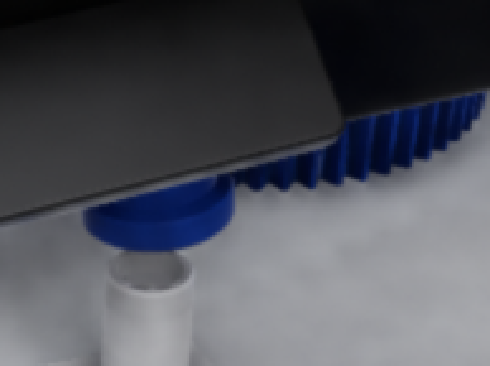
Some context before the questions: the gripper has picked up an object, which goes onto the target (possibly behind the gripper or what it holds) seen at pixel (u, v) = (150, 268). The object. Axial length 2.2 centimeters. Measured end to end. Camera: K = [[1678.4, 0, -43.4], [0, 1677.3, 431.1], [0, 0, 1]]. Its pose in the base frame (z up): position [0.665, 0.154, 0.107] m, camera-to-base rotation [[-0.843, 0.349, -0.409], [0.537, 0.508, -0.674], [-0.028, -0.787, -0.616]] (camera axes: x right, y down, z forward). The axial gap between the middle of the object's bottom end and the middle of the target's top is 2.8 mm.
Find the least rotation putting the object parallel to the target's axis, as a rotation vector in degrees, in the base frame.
[-3, -4, 0]
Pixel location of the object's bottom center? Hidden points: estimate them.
x=158, y=214
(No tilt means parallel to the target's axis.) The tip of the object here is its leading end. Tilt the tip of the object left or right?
Left
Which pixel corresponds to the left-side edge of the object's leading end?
x=81, y=218
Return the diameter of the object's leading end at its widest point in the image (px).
154 px
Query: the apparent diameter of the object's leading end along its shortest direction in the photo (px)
78 px
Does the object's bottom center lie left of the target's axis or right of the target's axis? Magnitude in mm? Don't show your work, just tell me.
right, 0.5 mm
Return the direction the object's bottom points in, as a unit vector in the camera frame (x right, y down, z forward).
[0.12, 0.79, 0.60]
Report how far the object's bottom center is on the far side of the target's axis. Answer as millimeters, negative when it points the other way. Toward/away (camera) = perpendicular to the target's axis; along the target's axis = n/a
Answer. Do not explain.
4.9
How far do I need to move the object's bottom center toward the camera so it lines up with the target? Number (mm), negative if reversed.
4.9
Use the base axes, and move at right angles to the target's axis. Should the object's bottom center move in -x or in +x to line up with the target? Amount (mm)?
+x, 3.5 mm
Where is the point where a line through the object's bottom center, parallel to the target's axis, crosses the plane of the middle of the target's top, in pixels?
x=156, y=240
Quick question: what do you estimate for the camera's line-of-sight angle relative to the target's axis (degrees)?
57.6°
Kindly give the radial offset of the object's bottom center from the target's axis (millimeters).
4.9 mm
